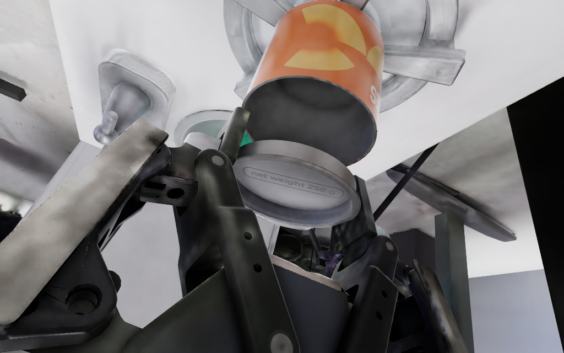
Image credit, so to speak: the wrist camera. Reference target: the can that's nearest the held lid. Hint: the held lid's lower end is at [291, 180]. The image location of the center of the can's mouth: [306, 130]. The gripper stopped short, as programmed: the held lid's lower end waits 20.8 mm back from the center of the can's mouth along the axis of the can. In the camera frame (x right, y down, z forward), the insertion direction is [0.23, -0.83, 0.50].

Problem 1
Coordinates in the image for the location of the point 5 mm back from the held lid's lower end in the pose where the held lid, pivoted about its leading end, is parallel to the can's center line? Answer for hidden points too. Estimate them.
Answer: [289, 189]
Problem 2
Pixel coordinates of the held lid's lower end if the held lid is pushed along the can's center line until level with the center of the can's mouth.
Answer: [300, 146]
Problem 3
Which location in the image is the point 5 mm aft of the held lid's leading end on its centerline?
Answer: [289, 189]
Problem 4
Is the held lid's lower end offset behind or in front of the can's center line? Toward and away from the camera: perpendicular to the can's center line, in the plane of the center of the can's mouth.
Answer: behind
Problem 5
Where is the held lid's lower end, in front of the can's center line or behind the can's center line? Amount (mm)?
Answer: 12.8 mm behind
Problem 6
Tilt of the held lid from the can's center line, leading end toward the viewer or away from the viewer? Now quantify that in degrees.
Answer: 1° toward
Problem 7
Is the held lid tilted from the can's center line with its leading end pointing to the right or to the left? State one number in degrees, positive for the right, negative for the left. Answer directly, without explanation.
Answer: 0
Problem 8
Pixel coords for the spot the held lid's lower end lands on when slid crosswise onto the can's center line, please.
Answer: [296, 166]
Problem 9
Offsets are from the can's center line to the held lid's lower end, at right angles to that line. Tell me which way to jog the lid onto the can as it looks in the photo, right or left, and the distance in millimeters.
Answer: Right, 0.8 millimeters
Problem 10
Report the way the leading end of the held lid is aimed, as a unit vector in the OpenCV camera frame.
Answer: [0.23, -0.84, 0.49]
